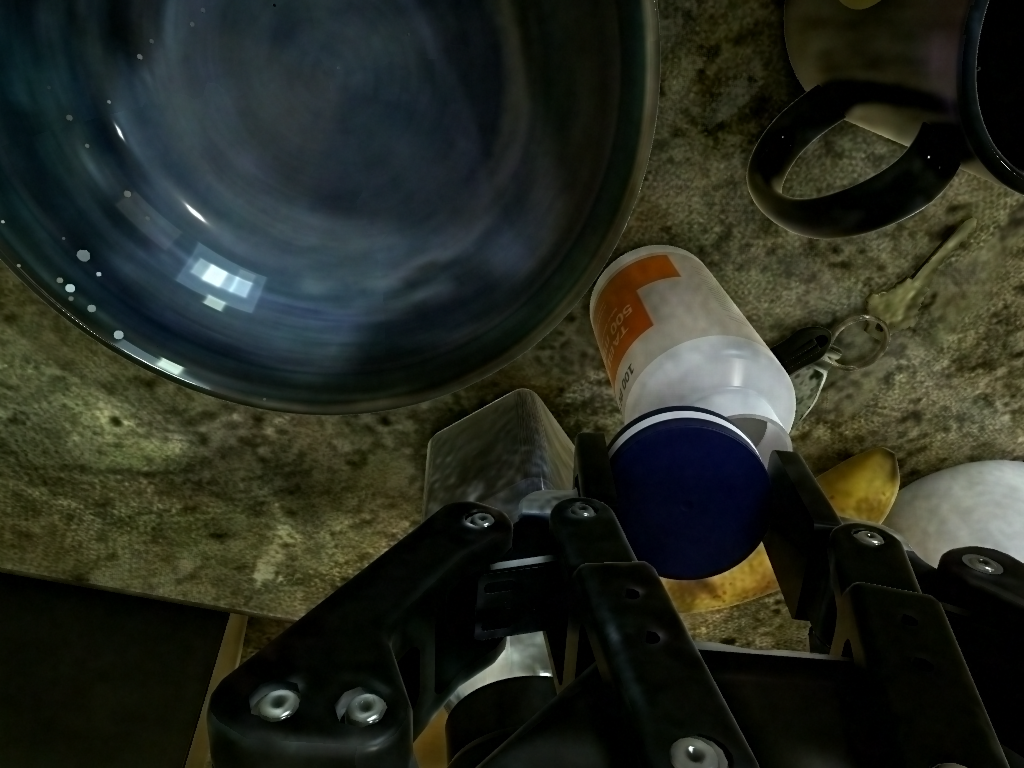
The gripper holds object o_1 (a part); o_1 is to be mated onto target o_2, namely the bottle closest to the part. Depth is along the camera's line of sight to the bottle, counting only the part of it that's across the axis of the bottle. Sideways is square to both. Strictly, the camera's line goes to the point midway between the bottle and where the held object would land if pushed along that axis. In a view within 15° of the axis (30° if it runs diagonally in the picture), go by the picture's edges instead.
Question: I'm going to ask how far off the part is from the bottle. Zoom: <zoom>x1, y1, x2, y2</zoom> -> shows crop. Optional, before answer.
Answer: <zoom>400, 230, 910, 740</zoom>
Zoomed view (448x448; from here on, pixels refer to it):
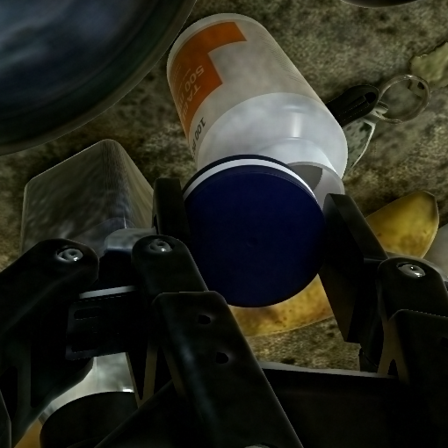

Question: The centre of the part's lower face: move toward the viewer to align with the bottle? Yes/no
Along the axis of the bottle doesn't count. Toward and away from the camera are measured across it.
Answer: No

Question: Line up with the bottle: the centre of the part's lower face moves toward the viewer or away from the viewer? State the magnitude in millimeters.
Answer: 15.1 mm away

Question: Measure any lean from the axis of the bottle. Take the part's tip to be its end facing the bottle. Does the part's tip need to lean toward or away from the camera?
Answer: It needs to lean toward the camera.

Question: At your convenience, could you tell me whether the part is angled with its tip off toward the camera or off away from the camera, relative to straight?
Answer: Away

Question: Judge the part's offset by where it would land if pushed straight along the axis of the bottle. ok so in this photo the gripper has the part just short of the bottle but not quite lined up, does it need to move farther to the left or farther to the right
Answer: farther to the right

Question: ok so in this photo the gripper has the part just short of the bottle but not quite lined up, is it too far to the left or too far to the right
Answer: too far to the left

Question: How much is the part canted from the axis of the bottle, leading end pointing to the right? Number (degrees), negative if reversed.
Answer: 0
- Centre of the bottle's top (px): (293, 203)
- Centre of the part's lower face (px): (244, 221)
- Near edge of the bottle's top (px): (277, 166)
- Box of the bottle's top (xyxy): [242, 161, 344, 242]
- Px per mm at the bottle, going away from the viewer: 2.4
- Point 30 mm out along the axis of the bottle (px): (330, 272)
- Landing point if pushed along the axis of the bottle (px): (231, 188)
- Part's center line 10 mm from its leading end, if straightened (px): (254, 245)
